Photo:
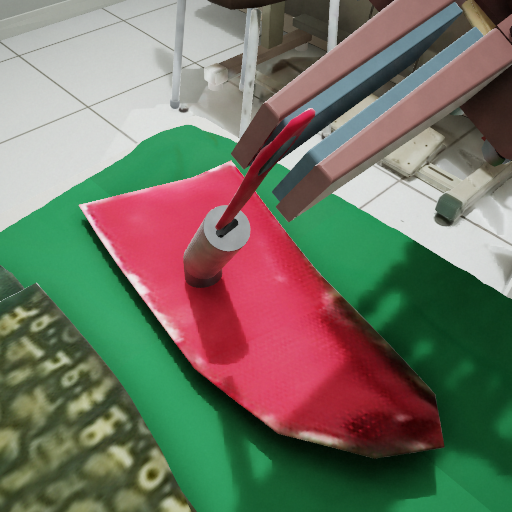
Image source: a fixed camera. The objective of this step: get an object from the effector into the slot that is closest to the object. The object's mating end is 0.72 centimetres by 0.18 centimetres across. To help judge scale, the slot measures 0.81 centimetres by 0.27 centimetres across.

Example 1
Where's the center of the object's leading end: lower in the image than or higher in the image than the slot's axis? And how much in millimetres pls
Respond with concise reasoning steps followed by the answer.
Leading end at [222, 224], slot at [227, 228]
Gap along the axis ≈ 10.5 mm
Pushed straight in, it lands at [215, 234]
Its miss has a component of 7.5 px toward the bottom of the picture
Scale that way ≈ 3.2 px/mm
Offset = 7.5 / 3.2 = 2.3 mm
Answer: 2.3 mm lower
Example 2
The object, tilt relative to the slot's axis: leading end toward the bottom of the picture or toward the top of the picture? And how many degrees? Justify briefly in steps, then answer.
Leading end at [222, 224]
50 mm back along its center line: [274, 152]
If it were straight, that would be at [275, 151]
The difference has a component of 1.2 px toward the bottom of the picture
At about 4.69 px/mm, that's 1.2 / 4.69 = 0.3 mm
Its rear end leans asin(0.3 / 50) = 0° that way
Answer: 0°
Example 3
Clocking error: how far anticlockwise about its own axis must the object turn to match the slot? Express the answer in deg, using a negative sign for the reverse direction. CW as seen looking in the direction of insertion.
0
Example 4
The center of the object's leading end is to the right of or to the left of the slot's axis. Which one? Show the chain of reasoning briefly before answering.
Leading end at [222, 224], slot at [227, 228]
Gap along the axis ≈ 10.5 mm
Pushed straight in, it lands at [215, 234]
Its miss has a component of 11.7 px to the left
Scale that way ≈ 3.29 px/mm
Offset = 11.7 / 3.29 = 3.6 mm
Answer: left
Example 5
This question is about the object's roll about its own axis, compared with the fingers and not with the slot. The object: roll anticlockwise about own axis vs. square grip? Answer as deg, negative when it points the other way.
0
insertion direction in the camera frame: [-0.26, 0.24, 0.94]
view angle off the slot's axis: 21°
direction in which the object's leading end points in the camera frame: [-0.26, 0.23, 0.94]
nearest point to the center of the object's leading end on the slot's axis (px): [235, 217]
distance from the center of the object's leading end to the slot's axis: 4.3 mm
